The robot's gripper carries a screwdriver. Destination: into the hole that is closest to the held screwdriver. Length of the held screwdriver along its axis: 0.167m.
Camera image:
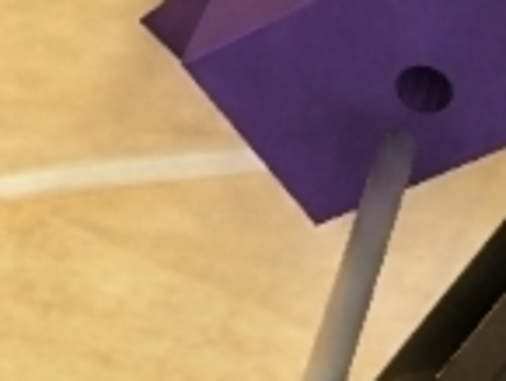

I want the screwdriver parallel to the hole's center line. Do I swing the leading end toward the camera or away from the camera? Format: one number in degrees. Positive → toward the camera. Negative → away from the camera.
1
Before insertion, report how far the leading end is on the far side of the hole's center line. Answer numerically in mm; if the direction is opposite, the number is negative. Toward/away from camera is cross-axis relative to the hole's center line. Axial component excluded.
6.8
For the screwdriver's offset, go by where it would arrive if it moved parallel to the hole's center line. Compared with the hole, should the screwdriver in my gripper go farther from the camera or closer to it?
It should go closer to the camera.
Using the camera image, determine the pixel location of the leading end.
(400, 142)
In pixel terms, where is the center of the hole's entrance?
(424, 89)
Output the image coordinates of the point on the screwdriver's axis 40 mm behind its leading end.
(332, 361)
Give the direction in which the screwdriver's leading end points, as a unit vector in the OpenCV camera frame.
[0.18, -0.60, 0.78]
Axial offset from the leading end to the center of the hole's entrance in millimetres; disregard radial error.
3.0 mm
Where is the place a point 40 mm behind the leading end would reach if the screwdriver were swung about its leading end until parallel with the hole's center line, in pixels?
(328, 366)
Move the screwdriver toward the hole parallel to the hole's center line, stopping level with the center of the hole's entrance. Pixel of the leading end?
(404, 127)
